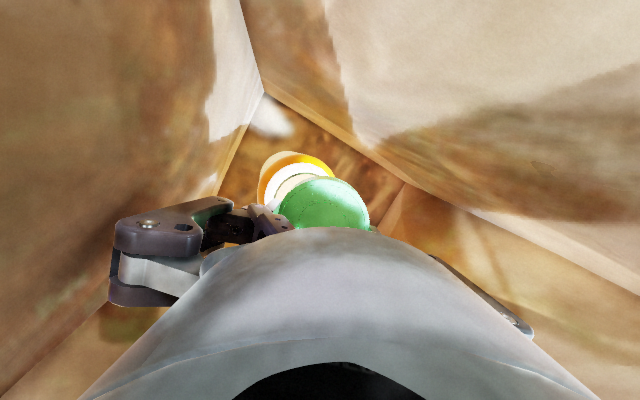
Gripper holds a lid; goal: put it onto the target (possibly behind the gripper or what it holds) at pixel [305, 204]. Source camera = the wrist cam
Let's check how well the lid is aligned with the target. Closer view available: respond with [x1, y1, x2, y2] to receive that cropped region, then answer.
[250, 120, 410, 280]
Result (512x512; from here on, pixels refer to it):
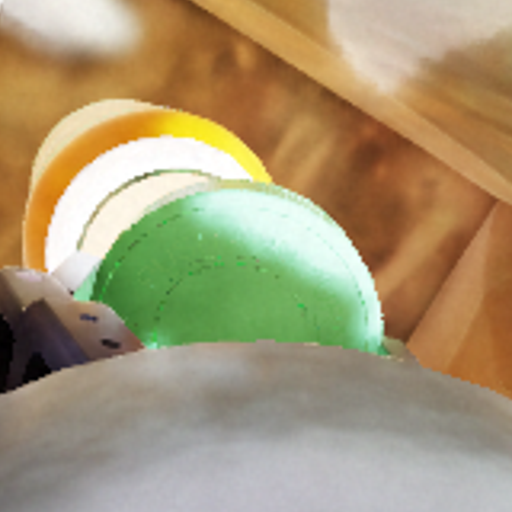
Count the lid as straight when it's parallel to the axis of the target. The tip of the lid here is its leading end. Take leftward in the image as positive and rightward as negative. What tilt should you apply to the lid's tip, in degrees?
14°
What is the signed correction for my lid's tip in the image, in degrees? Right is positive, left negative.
-14°
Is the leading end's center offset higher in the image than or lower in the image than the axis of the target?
Lower
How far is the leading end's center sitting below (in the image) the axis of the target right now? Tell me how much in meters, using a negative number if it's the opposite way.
0.0042
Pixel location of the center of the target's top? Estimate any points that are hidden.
[177, 270]
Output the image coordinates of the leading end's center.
[231, 314]
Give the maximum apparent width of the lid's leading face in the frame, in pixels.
274
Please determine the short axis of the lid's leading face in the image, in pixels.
260
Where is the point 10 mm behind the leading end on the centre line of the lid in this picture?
[231, 328]
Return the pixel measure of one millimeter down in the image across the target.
3.3
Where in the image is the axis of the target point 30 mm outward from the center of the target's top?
[196, 298]
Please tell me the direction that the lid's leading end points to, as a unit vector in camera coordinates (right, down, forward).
[0.01, -0.24, 0.97]
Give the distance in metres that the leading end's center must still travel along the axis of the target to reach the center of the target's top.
Hard to tell at this size: about 0.0190 to 0.0420 m. A closer look would help.
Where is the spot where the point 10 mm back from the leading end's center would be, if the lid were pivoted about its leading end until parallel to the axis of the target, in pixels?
[241, 327]
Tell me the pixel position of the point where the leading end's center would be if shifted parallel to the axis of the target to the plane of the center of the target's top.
[206, 281]
